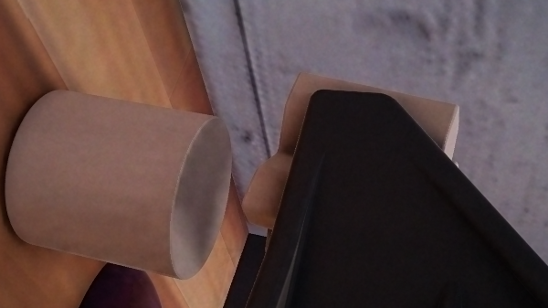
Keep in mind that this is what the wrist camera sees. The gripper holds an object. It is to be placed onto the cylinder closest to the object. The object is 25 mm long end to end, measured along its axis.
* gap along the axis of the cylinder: 13.3 mm
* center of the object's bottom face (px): (285,172)
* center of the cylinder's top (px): (204,198)
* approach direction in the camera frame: [-0.95, -0.18, 0.27]
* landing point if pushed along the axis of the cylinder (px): (208,157)

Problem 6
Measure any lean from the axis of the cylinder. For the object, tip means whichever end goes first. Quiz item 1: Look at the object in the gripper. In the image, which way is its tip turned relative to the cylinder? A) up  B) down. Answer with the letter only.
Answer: A

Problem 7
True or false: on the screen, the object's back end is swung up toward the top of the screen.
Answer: False
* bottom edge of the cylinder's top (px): (188,281)
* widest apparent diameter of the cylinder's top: 168 px
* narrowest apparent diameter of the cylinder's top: 52 px

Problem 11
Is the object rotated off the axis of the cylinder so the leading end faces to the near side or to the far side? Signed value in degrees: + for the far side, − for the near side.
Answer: +6

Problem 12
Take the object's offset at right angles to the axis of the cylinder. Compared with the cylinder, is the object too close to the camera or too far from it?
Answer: Too close

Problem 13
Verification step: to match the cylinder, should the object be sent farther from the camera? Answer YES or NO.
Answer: YES
